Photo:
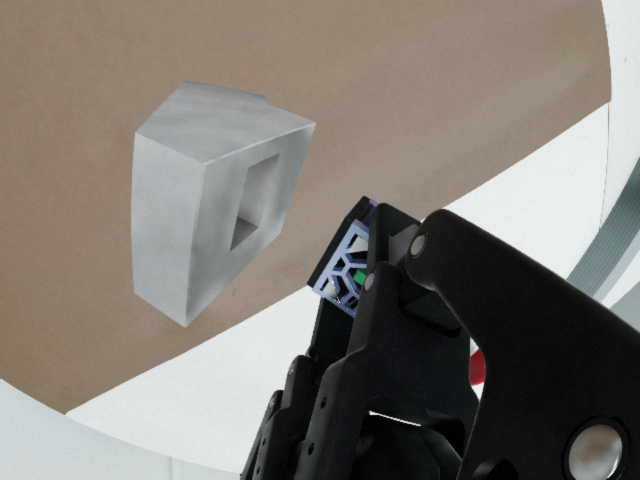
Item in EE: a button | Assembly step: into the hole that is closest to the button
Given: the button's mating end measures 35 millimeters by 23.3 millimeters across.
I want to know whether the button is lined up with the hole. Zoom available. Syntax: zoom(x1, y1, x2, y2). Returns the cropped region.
zoom(220, 90, 430, 300)
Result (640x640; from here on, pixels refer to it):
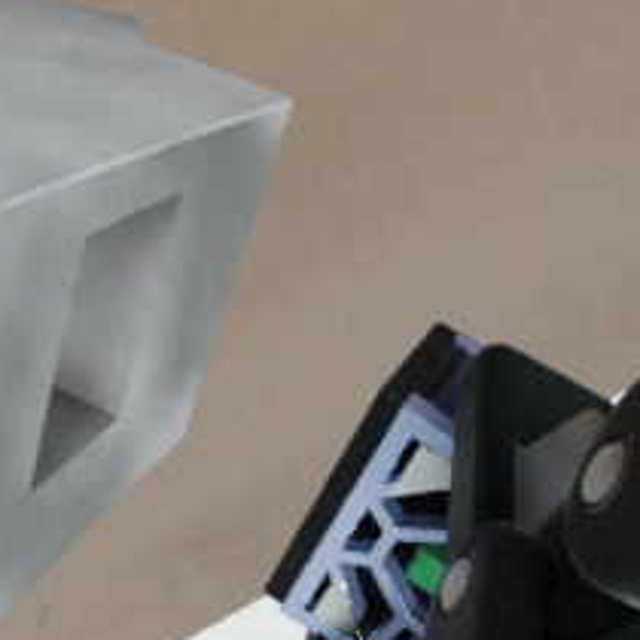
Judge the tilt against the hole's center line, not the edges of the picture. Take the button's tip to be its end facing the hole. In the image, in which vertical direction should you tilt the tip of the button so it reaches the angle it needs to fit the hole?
Down
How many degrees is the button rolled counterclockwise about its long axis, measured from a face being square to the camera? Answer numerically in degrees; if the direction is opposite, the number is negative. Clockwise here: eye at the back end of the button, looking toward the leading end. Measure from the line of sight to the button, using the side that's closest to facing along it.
35
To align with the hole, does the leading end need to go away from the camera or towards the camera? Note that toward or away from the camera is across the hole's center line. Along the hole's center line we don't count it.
towards
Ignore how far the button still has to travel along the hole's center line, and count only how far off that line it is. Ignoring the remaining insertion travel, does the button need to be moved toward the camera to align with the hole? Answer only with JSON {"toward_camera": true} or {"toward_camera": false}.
{"toward_camera": true}
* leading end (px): (349,457)
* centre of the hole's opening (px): (105,340)
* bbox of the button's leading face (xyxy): [260, 317, 439, 593]
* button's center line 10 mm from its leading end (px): (416,501)
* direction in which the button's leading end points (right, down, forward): [-0.83, -0.55, 0.11]
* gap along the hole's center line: 33.8 mm
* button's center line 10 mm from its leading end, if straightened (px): (421,492)
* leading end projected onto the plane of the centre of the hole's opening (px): (115,343)
